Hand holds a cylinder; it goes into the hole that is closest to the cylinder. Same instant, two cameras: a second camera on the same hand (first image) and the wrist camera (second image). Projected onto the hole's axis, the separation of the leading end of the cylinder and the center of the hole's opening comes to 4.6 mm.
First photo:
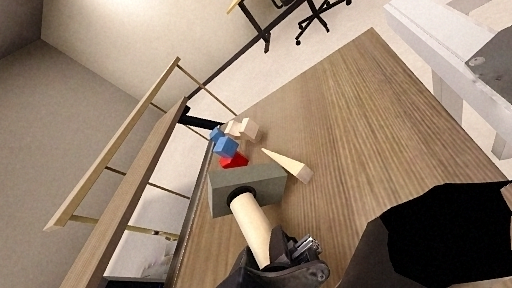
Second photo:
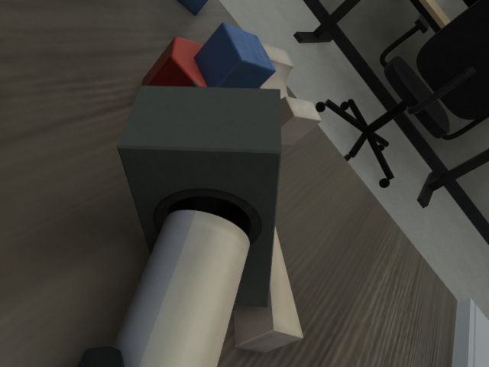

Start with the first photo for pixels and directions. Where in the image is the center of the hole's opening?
x=242, y=198

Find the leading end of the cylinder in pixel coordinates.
x=241, y=200

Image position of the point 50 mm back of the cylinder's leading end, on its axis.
x=263, y=241

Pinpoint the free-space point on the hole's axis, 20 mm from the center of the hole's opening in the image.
x=247, y=210

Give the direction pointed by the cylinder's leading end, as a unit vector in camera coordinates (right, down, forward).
[-0.50, -0.60, 0.62]

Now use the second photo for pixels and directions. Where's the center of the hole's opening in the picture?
x=207, y=225

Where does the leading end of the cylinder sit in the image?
x=208, y=231

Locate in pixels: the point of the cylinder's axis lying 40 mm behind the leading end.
x=165, y=354

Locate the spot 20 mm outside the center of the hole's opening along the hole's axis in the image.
x=200, y=275

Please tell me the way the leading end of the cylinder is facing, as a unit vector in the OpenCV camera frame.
[0.25, -0.81, 0.53]

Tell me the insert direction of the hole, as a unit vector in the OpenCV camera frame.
[0.05, -0.73, 0.69]

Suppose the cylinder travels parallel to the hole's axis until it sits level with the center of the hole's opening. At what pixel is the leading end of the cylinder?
x=209, y=221

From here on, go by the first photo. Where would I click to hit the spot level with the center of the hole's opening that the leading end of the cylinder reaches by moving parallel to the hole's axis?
x=240, y=197

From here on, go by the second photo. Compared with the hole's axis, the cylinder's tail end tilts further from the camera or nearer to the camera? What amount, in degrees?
further, 12°

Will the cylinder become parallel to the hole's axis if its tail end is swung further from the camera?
no

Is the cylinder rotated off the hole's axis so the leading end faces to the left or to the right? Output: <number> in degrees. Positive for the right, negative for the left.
10

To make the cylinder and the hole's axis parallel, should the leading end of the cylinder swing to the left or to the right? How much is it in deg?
left, 10°

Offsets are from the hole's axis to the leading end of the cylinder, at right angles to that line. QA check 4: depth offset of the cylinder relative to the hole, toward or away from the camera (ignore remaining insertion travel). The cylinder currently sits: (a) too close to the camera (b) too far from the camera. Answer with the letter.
a

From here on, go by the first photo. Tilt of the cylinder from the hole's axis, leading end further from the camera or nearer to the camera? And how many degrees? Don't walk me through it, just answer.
nearer, 15°
